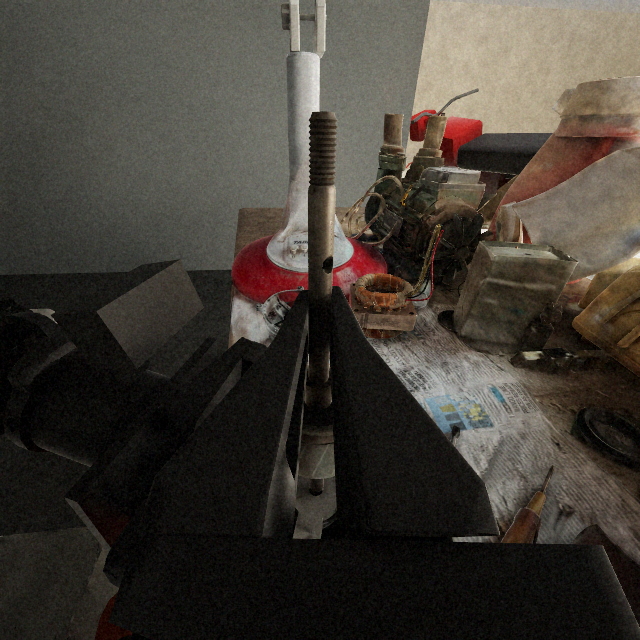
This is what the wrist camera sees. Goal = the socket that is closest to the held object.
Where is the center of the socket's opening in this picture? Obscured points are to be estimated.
[315, 488]
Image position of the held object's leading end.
[316, 485]
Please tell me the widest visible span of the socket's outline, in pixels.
15
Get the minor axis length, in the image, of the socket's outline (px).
14
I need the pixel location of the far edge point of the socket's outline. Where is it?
[316, 480]
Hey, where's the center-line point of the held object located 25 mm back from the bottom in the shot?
[317, 456]
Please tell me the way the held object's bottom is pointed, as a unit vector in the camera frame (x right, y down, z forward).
[-0.02, 0.87, 0.50]
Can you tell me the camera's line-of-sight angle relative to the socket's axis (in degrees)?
25.5
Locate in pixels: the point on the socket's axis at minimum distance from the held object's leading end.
[316, 484]
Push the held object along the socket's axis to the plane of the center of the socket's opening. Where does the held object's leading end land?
[316, 489]
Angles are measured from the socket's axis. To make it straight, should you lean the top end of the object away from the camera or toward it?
toward
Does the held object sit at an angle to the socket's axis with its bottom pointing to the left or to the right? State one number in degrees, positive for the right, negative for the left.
0.2
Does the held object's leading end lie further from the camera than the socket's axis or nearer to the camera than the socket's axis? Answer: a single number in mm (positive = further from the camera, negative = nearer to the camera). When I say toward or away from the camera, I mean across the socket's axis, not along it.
-1
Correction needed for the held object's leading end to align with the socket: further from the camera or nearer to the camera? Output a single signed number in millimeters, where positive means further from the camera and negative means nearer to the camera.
1
